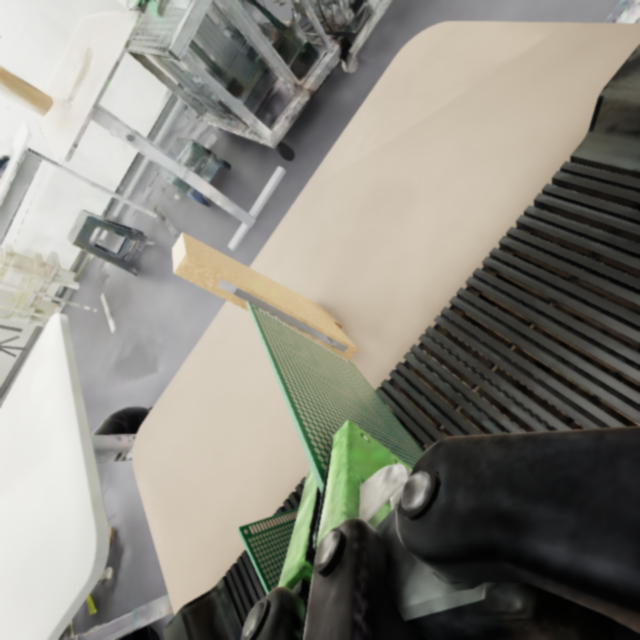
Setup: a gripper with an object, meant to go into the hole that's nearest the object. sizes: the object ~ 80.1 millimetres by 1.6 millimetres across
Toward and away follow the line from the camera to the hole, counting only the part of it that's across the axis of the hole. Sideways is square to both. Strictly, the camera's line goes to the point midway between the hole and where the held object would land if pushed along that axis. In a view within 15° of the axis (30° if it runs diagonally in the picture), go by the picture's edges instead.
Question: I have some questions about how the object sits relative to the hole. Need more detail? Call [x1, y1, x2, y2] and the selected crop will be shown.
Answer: [180, 230, 410, 460]
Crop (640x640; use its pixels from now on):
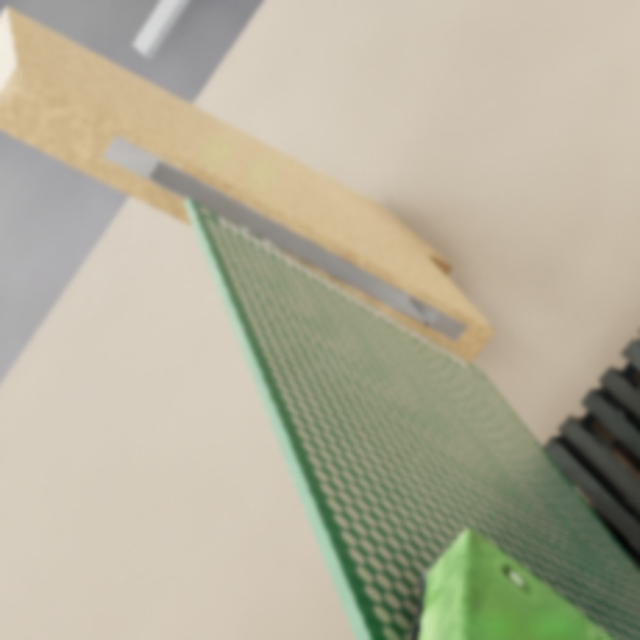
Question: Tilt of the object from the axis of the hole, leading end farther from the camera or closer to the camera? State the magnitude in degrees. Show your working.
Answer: Leading end at (348, 295)
50 mm back along its center line: (443, 440)
If it were straight, that would be at (455, 449)
The difference has a component of 13.8 px closer to the camera
At about 4.24 px/mm, that's 13.8 / 4.24 = 3.3 mm
Its rear end leans asin(3.3 / 50) = 4° that way, so its leading end points farther from the camera
Answer: farther, 4 deg
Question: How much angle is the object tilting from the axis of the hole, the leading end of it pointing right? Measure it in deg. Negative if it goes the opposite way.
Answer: +1
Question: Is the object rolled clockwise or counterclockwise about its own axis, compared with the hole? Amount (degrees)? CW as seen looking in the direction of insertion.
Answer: clockwise, 2 deg
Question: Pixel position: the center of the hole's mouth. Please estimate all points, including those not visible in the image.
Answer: (310, 253)
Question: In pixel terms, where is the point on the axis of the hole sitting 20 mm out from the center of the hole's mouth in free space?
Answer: (340, 297)
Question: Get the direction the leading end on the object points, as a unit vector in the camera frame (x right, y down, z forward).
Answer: [-0.34, -0.42, 0.84]
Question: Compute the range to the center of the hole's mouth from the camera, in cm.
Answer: 20.6 cm
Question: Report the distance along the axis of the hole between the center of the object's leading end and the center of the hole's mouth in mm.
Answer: 23.1 mm
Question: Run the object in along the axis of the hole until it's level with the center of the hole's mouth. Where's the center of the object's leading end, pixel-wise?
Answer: (313, 244)
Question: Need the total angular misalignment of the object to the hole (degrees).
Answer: 4 deg
